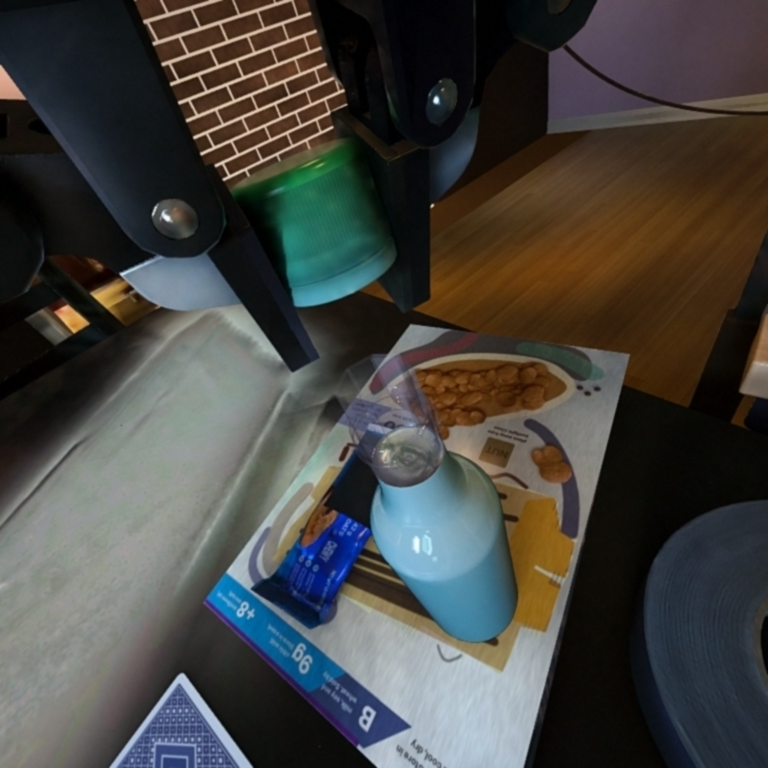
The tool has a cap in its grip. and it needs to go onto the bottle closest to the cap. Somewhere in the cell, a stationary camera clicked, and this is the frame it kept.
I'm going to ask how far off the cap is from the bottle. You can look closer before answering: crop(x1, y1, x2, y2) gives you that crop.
crop(110, 100, 540, 530)
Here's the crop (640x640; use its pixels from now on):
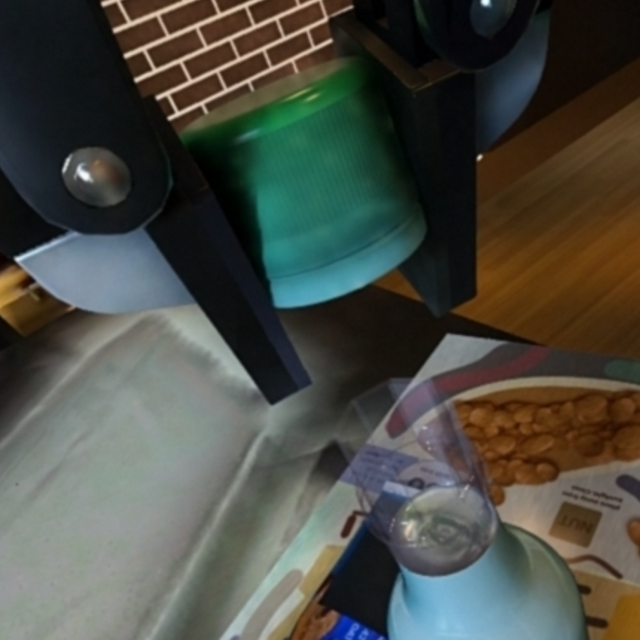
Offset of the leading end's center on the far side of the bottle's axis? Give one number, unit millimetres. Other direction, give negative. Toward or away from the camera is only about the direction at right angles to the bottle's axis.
4.6
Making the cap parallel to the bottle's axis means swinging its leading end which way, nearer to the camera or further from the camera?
Further
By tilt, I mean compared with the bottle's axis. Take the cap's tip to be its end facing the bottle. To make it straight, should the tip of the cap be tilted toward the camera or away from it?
The tip should be tilted 3° away from the camera.
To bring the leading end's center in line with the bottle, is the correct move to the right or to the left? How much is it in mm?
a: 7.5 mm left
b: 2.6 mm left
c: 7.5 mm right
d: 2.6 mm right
b
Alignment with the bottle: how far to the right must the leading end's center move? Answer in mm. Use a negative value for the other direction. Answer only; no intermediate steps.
-2.6
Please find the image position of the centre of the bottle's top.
[391, 417]
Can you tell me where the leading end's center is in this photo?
[338, 257]
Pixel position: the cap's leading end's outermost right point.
[424, 220]
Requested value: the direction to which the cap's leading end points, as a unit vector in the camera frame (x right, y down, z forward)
[0.31, 0.72, 0.62]
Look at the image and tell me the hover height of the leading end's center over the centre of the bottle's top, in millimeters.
26.2
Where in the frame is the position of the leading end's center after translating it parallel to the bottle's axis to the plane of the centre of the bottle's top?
[398, 395]
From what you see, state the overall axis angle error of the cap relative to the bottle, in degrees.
3
